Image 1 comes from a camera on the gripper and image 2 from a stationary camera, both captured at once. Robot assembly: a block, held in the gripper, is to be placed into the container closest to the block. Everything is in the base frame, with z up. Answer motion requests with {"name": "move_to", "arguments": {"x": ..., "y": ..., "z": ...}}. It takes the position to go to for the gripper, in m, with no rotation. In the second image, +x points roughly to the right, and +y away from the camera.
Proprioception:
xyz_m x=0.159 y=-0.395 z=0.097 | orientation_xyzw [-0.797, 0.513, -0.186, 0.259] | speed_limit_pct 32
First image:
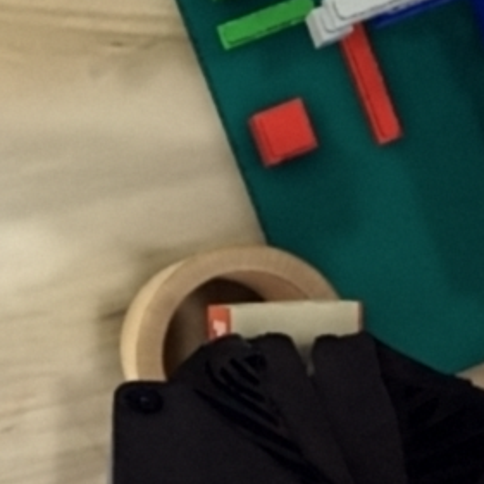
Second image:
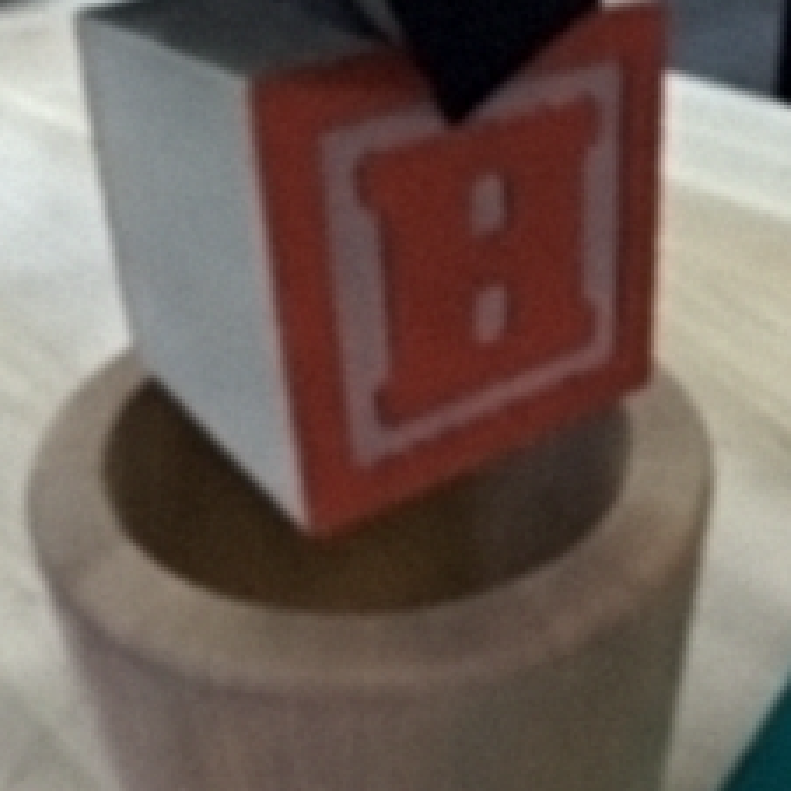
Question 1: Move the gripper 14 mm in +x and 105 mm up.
{"name": "move_to", "arguments": {"x": 0.173, "y": -0.395, "z": 0.202}}
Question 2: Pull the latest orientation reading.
[-0.797, 0.513, -0.186, 0.259]
